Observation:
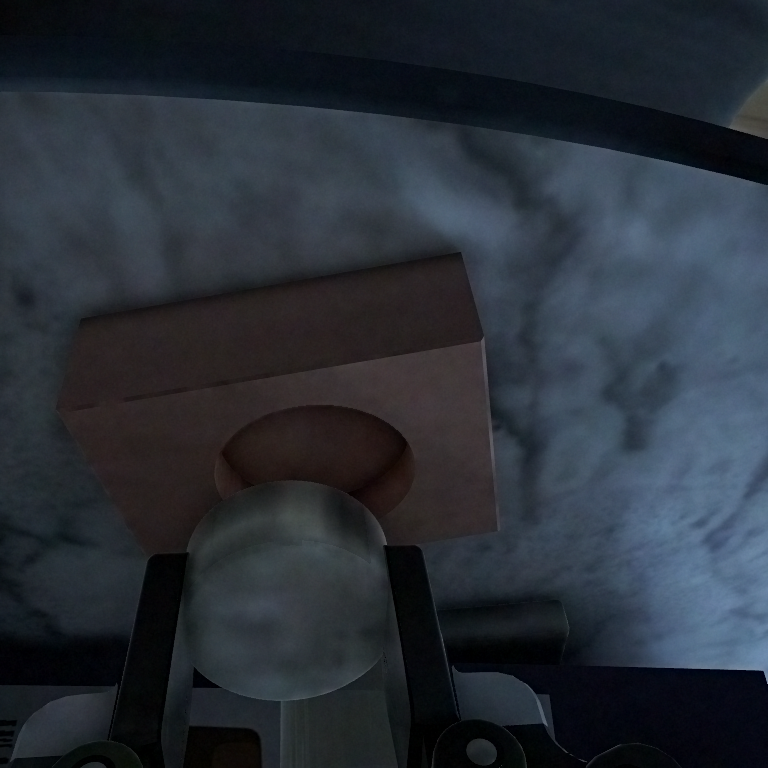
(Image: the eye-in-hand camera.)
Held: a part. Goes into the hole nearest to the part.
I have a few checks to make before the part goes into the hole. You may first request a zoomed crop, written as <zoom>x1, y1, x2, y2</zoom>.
<zoom>50, 340, 470, 760</zoom>
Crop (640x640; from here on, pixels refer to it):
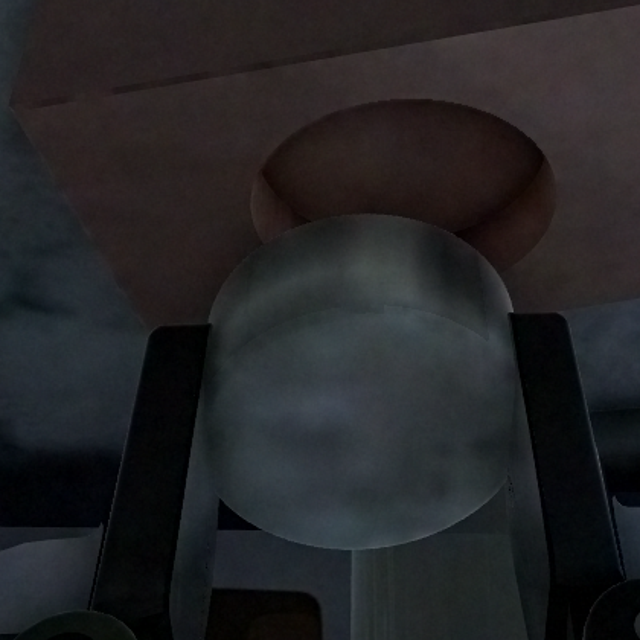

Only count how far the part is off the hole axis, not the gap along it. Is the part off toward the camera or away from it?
away

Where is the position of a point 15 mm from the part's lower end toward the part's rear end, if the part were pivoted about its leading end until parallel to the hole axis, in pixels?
(363, 450)

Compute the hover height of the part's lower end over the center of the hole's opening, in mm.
12 mm

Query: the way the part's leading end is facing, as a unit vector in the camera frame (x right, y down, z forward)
[-0.12, -0.49, 0.87]

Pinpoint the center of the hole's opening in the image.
(405, 207)

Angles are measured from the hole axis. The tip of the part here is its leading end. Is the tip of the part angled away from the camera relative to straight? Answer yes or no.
yes

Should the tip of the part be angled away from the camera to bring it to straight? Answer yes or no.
no

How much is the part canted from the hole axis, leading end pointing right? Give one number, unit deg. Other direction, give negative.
-1

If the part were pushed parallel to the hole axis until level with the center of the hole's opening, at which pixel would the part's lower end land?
(362, 256)

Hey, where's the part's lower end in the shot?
(363, 337)

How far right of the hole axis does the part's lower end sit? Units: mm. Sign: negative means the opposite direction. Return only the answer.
-5

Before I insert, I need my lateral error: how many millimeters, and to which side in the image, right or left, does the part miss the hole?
5 mm, left

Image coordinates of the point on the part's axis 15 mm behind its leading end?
(365, 429)

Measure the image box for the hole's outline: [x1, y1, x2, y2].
[250, 99, 556, 298]

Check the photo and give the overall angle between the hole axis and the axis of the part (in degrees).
14 degrees
